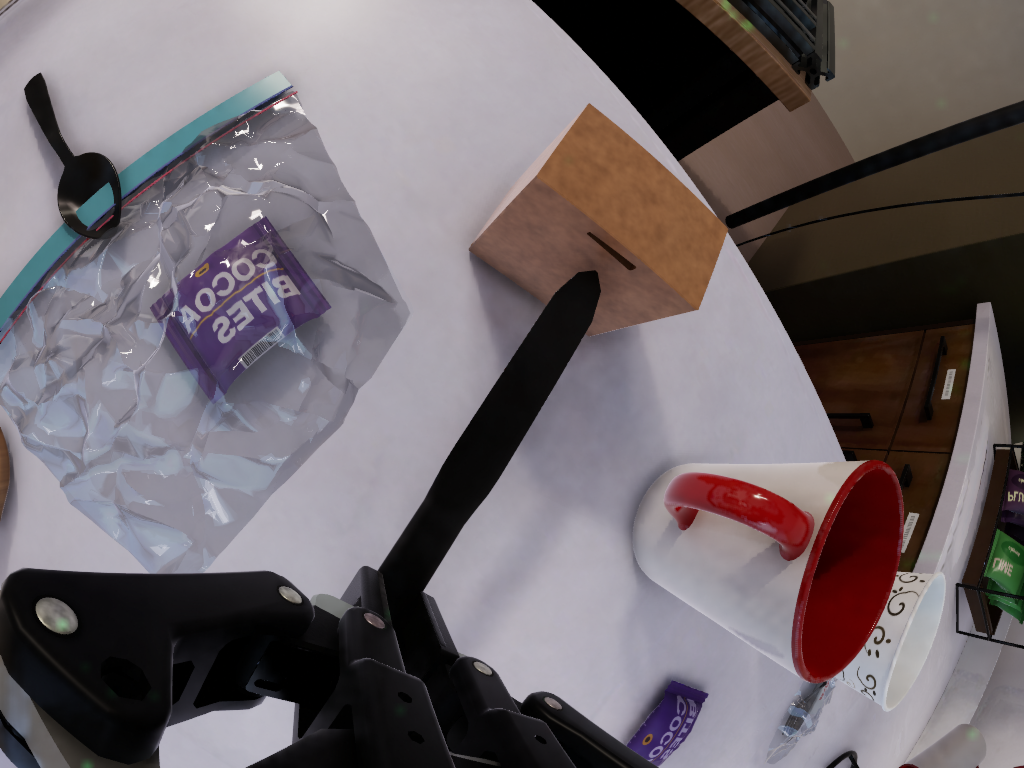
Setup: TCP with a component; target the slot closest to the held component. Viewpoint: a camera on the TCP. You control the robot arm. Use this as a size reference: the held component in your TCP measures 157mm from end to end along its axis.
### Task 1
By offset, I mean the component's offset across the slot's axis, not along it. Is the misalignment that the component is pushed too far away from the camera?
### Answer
Yes
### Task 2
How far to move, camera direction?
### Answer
10.2 mm toward the camera.
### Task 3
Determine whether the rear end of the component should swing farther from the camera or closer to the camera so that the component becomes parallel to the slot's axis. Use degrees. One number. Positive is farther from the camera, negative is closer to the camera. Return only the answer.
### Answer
-1
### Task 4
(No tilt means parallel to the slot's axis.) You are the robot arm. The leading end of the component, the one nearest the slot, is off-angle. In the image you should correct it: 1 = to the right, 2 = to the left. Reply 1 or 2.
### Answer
2
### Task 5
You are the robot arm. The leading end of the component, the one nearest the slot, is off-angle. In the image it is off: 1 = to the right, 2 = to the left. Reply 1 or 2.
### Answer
1
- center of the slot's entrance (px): (610, 251)
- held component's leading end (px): (596, 271)
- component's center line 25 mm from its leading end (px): (559, 329)
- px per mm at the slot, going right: 3.2
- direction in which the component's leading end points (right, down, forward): [0.53, -0.82, 0.20]
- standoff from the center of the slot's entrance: 3.1 mm
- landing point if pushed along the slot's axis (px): (600, 264)
